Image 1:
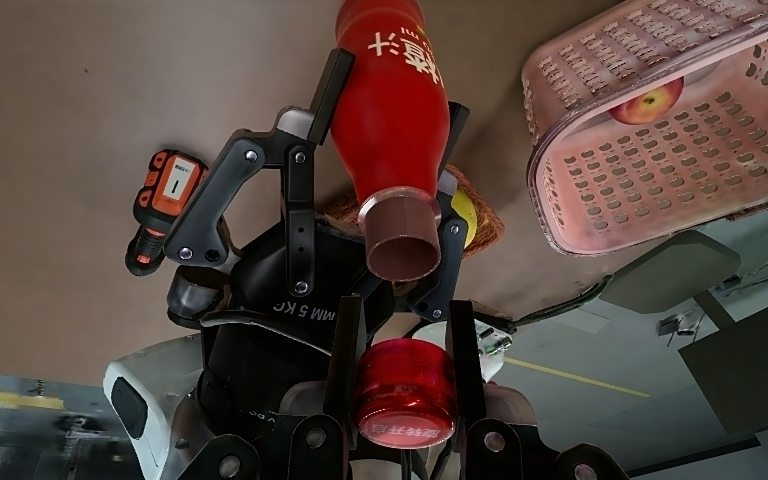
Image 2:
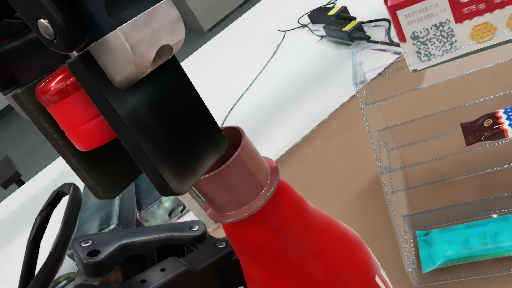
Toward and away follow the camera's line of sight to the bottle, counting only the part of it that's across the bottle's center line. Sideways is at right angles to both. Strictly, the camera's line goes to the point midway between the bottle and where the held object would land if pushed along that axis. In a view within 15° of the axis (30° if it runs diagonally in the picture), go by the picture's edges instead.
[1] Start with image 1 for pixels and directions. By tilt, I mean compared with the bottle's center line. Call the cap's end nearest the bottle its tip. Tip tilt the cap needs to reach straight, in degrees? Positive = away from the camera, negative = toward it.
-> -8°

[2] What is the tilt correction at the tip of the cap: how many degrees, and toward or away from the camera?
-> 8° toward the camera

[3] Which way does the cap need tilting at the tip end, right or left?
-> Left

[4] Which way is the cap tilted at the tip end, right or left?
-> Right

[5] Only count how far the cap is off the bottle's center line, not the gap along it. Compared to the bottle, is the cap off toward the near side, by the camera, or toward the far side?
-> Toward the far side, 15 mm.

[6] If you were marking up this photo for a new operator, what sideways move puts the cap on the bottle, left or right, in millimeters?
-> Right, 3 mm

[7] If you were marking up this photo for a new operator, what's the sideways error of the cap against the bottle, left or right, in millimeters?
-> Left, 3 mm
